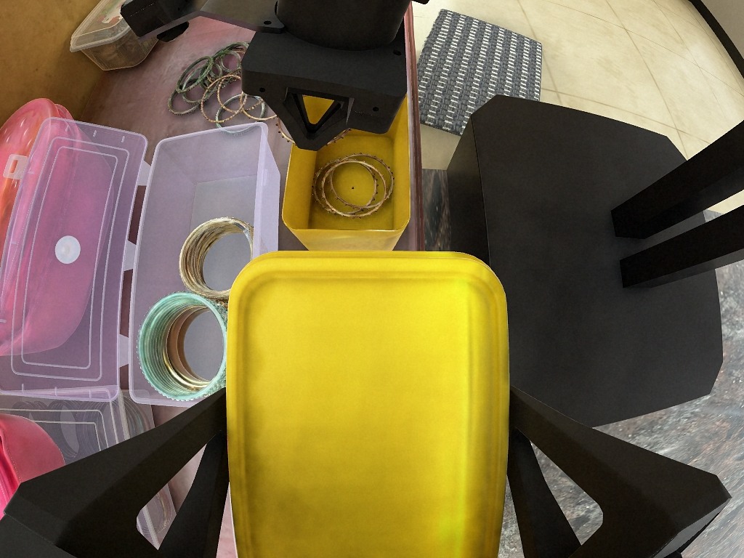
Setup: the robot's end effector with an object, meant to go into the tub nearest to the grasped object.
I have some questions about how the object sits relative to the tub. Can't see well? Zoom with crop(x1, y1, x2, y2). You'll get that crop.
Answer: crop(90, 10, 440, 360)
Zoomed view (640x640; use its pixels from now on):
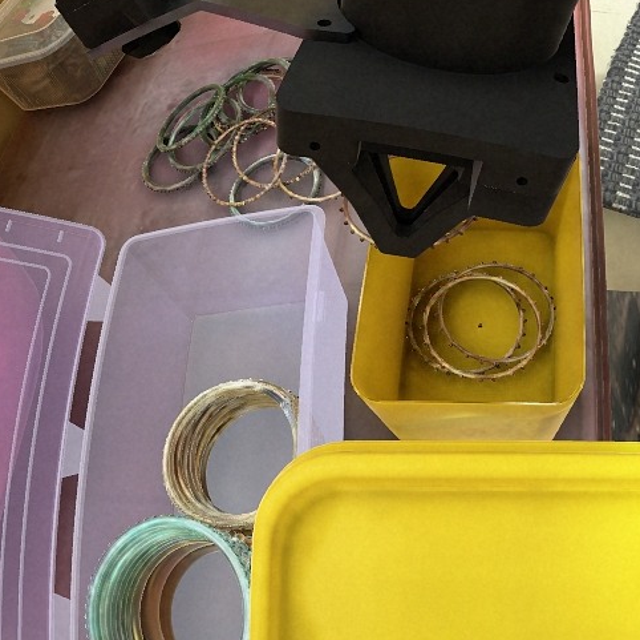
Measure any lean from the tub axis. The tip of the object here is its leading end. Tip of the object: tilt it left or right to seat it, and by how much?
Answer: Right by 3°
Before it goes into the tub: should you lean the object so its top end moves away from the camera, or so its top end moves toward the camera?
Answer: toward
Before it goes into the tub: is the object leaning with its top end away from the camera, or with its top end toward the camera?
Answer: away
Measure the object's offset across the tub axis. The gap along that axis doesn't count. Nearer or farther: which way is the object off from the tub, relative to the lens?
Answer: Farther
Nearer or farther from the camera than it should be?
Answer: farther
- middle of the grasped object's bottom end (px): (412, 198)
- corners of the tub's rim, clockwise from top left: (390, 136), (577, 140), (581, 407), (351, 400)
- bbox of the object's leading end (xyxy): [340, 151, 485, 253]
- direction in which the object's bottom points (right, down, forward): [-0.07, 0.29, 0.95]
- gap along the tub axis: 0.40 cm
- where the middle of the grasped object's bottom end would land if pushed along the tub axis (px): (413, 204)
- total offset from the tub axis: 3.46 cm
